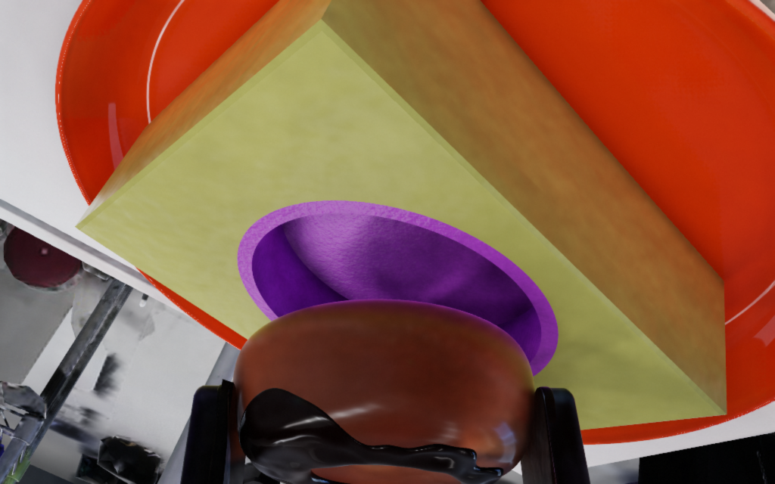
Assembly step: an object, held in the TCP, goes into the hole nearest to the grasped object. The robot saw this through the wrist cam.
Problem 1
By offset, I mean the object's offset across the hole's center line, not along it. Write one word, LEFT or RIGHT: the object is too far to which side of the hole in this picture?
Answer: RIGHT
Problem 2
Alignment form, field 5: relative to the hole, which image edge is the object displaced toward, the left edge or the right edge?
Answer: Right edge
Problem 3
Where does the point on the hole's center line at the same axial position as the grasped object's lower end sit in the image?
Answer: (382,341)
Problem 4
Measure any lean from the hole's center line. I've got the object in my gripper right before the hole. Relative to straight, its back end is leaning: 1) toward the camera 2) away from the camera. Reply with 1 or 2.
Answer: 2
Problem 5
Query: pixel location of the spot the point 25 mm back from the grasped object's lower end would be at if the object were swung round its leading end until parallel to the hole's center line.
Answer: (349,459)
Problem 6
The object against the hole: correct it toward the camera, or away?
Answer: toward the camera
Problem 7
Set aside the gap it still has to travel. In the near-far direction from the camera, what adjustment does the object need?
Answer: Move it nearer the camera.
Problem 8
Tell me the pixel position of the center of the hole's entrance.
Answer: (391,313)
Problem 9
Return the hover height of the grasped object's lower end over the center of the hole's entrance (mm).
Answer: 7 mm
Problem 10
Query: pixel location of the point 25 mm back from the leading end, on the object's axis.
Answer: (381,468)
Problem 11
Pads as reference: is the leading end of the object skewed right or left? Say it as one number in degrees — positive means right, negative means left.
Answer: +1
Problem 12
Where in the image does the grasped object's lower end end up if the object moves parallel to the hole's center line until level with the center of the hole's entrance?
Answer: (393,320)
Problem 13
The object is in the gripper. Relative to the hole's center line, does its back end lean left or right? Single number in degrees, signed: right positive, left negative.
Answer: +15
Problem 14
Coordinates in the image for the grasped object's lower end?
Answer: (384,348)
